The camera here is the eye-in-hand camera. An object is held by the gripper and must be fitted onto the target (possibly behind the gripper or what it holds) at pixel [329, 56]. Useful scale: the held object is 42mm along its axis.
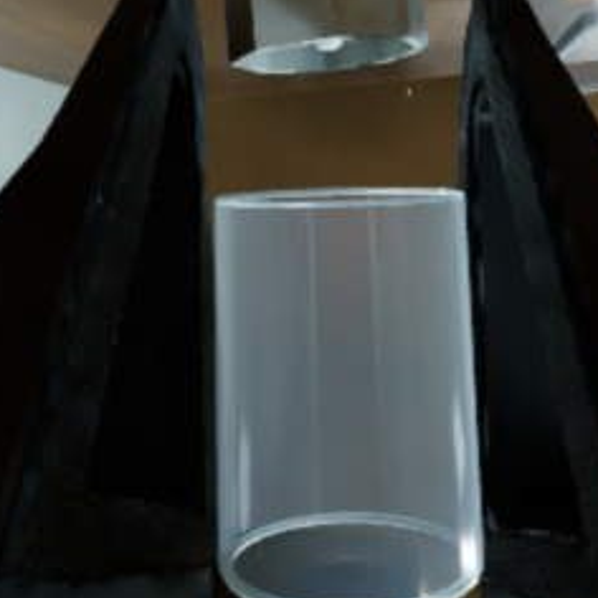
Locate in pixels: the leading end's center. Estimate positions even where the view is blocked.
(338, 195)

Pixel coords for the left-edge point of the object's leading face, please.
(215, 198)

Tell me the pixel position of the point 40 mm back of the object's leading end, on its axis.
(350, 548)

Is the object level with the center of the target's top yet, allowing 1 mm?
no

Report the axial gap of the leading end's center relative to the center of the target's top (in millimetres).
17.7 mm

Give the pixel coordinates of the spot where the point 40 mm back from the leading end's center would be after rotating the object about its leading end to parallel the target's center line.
(371, 540)

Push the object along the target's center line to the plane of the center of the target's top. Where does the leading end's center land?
(325, 56)

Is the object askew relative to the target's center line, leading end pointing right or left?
right
